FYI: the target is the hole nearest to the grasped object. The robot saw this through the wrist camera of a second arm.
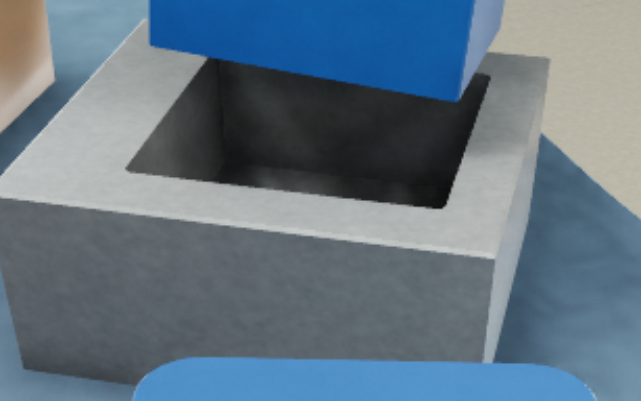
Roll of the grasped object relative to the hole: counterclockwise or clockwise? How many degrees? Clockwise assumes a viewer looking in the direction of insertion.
1° clockwise

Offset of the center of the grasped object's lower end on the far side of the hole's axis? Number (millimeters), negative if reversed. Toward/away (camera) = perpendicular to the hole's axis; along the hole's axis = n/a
+21

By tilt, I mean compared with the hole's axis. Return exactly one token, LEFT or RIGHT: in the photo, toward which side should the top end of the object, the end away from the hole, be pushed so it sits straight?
LEFT

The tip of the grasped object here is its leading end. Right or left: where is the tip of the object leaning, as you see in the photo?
left

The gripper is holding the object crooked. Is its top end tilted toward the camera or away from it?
away

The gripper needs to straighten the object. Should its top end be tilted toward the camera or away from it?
toward

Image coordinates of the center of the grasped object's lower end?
(336, 35)

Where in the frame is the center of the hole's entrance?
(318, 119)

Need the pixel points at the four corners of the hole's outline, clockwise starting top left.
(216, 46), (492, 74), (444, 210), (120, 171)

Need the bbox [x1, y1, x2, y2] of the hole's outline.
[120, 46, 492, 210]

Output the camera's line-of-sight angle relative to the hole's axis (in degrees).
67

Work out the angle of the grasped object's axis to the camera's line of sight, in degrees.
76

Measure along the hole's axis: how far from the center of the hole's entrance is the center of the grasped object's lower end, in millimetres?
9 mm

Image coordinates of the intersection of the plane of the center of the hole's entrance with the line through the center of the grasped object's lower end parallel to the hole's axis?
(336, 79)
